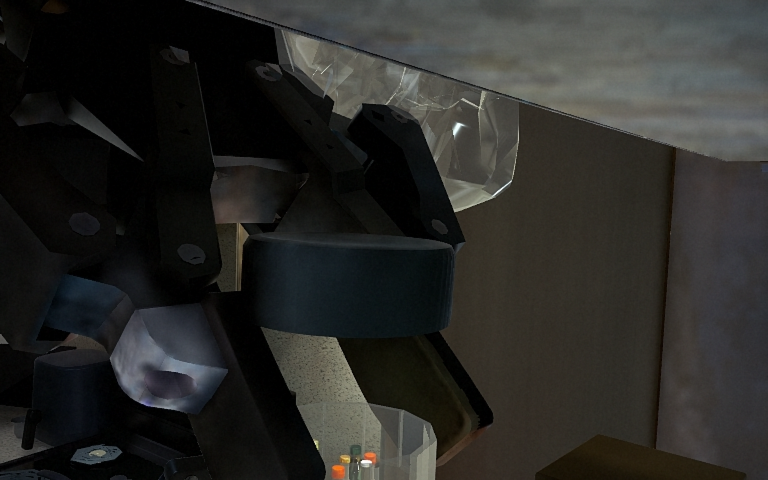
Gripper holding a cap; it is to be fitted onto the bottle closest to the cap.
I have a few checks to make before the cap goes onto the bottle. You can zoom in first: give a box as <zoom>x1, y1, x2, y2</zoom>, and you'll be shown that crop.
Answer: <zoom>80, 80, 480, 480</zoom>
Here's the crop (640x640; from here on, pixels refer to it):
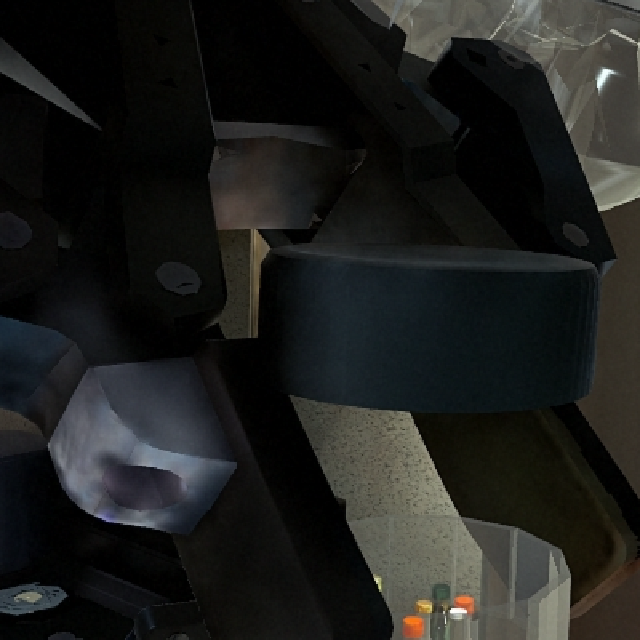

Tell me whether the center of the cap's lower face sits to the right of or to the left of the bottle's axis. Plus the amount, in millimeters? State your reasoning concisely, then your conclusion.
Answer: Lower end at [425, 378], bottle at [423, 559]
Gap along the axis ≈ 21.4 mm
Pushed straight on, it lands at [419, 548]
Its miss has a component of 4.8 px left
Scale that way ≈ 8.18 px/mm
Offset = 4.8 / 8.18 = 0.6 mm
So: left, 0.6 mm

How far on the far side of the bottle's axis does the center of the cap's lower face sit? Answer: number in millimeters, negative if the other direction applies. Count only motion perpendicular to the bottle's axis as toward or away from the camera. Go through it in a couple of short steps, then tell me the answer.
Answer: Lower end at [425, 378], bottle at [423, 559]
Gap along the axis ≈ 21.4 mm
Pushed straight on, it lands at [419, 548]
Its miss has a component of 10.5 px to the far side
Scale that way ≈ 2.86 px/mm
Offset = 10.5 / 2.86 = 3.7 mm
So: 3.7

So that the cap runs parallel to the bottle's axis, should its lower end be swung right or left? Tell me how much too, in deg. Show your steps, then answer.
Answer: Lower end at [425, 378]
10 mm back along its center line: [429, 297]
If it were straight, that would be at [428, 297]
The difference has a component of 0.8 px right
At about 8.21 px/mm, that's 0.8 / 8.21 = 0.1 mm
Its top leans asin(0.1 / 10) = 1° that way, so its lower end points left
So: right, 1°
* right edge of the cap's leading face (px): [592, 385]
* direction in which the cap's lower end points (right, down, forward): [-0.05, 1.00, 0.07]
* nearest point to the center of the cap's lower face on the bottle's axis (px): [430, 384]
